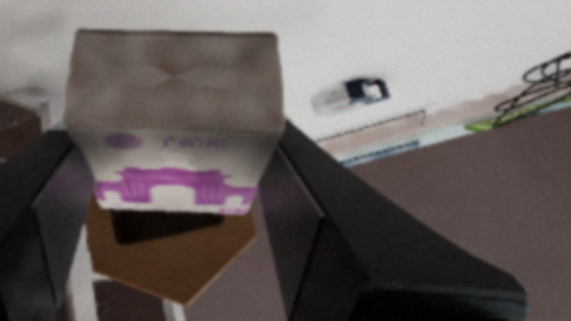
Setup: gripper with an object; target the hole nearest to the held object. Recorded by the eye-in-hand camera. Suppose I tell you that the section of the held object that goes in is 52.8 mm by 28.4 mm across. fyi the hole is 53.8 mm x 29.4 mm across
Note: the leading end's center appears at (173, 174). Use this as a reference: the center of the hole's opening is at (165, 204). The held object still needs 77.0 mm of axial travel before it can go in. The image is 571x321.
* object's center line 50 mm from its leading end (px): (173, 119)
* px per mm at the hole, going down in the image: 2.1
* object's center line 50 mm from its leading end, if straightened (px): (166, 138)
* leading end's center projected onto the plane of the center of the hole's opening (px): (180, 207)
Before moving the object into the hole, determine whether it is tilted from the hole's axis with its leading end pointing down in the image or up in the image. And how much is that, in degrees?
down, 6°
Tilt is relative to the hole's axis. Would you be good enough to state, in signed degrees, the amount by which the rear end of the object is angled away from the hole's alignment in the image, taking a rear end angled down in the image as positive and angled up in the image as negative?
-6°
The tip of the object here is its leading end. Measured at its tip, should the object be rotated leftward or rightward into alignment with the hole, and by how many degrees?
Rightward, 2°
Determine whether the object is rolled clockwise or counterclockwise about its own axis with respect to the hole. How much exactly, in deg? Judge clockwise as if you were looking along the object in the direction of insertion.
clockwise, 14°
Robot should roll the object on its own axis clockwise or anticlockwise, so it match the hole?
anticlockwise
